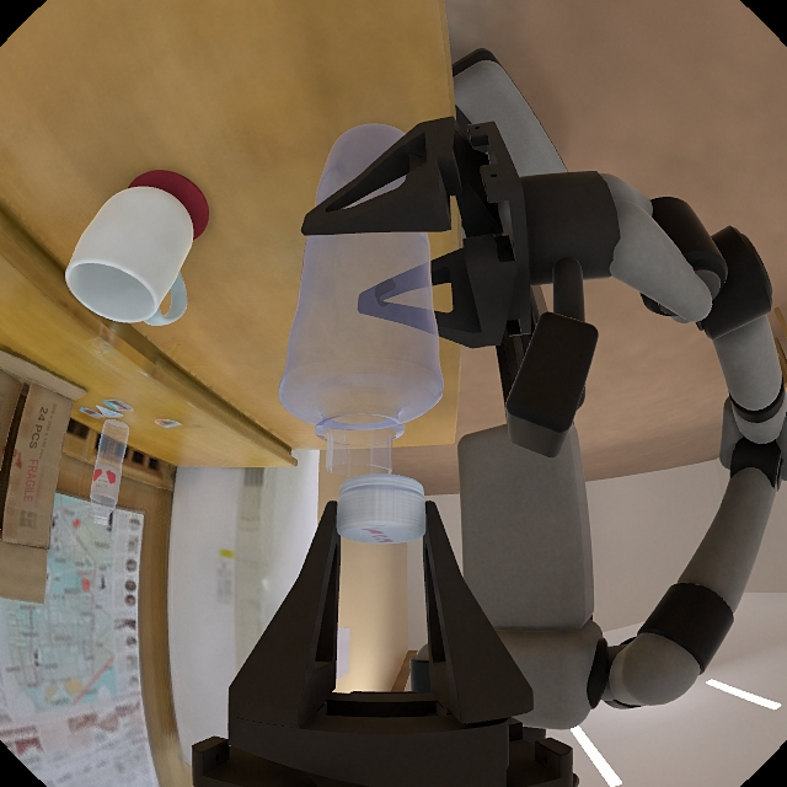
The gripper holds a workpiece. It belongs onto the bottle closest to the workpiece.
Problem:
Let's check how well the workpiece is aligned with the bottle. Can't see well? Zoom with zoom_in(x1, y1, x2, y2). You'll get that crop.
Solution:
zoom_in(260, 400, 490, 630)
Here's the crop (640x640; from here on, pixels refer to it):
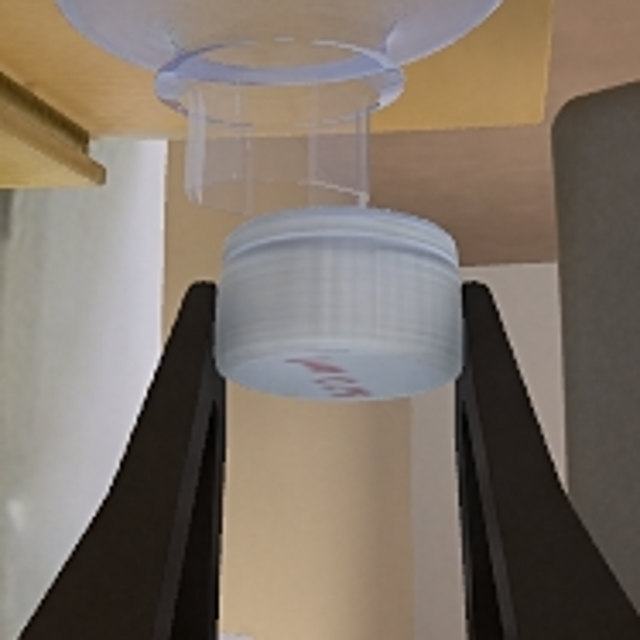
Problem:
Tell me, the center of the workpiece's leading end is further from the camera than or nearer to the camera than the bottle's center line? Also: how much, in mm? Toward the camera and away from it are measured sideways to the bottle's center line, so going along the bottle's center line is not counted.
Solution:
Can't tell exactly from this view: somewhere between 12.0 mm nearer and 2.0 mm nearer. A closer look or another angle would help.
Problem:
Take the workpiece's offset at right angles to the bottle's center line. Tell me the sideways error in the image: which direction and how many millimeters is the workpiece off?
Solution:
Right, 8.9 mm
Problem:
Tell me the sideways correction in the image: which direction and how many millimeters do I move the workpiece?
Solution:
Left, 8.9 mm
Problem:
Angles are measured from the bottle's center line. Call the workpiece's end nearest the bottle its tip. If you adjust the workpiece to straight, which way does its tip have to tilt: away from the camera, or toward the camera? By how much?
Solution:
Toward the camera, 11 degrees
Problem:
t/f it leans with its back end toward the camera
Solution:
true
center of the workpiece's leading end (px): (340, 249)
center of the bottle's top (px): (277, 201)
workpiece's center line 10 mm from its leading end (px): (339, 318)
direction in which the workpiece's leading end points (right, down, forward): [0.00, -0.81, 0.58]
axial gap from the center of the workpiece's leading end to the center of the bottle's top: 7.4 mm
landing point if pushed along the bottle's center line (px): (340, 196)
